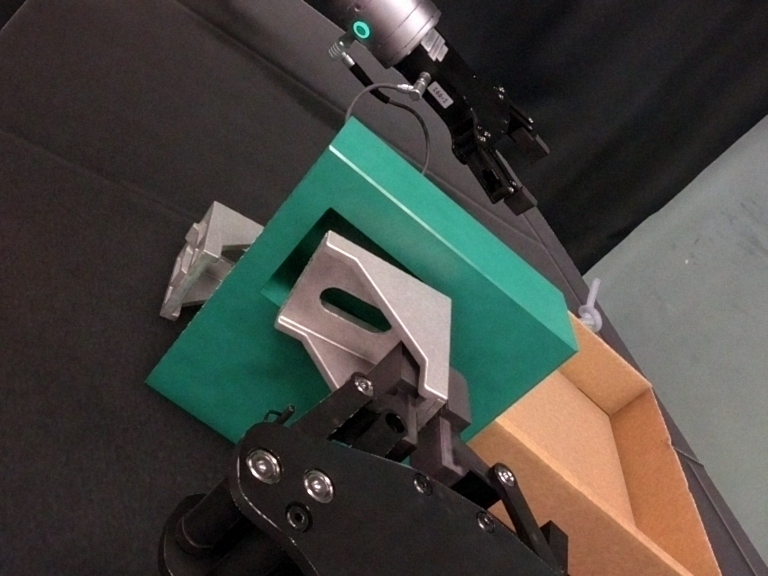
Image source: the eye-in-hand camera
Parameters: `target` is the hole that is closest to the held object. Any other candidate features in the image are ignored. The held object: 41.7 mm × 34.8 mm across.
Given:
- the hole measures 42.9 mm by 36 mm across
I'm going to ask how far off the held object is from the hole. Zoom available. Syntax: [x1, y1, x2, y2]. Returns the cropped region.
[110, 10, 560, 460]
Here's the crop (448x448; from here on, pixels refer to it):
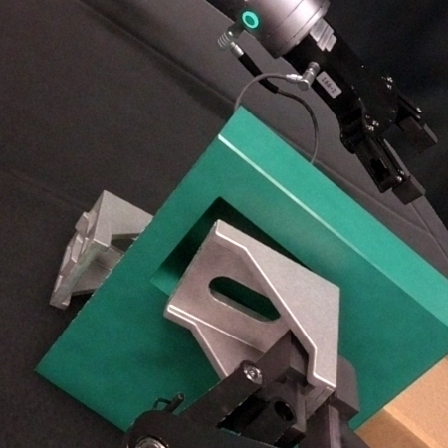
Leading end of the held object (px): (254, 290)
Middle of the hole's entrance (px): (239, 283)
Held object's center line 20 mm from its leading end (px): (243, 336)
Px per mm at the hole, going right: 3.4
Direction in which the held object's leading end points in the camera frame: [0.12, -0.59, 0.80]
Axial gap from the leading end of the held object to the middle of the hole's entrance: 3 mm
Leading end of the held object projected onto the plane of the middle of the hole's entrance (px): (256, 285)
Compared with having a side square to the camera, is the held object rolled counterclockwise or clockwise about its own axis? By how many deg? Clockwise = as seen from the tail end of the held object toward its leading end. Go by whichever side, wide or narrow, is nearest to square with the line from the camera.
Clockwise, 18°
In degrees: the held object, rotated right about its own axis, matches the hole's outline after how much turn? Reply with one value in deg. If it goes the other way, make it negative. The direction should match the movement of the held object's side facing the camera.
8
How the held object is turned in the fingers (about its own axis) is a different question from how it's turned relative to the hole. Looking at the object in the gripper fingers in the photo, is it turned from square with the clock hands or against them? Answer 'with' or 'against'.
against
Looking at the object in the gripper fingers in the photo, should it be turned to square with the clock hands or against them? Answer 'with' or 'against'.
with
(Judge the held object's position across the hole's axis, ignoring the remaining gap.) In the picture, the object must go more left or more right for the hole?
More left
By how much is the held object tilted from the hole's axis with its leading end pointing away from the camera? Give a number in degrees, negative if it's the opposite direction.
-9
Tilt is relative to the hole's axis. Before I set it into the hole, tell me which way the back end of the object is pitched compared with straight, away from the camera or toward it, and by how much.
Away from the camera by 9°
